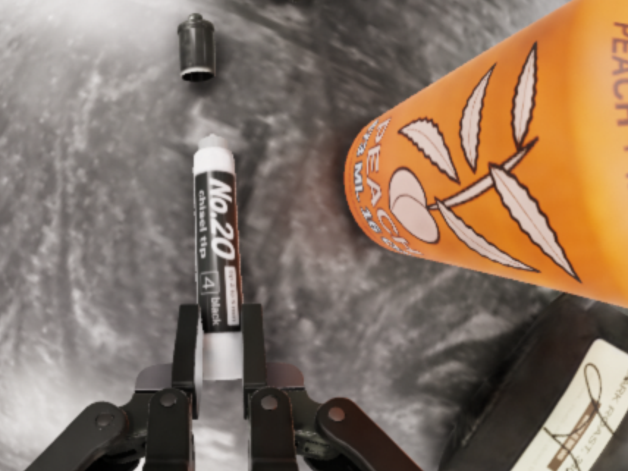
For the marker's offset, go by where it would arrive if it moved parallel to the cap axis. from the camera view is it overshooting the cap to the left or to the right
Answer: to the right

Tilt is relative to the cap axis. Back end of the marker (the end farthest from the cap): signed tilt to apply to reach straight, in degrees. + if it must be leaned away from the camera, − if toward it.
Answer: 17.3°
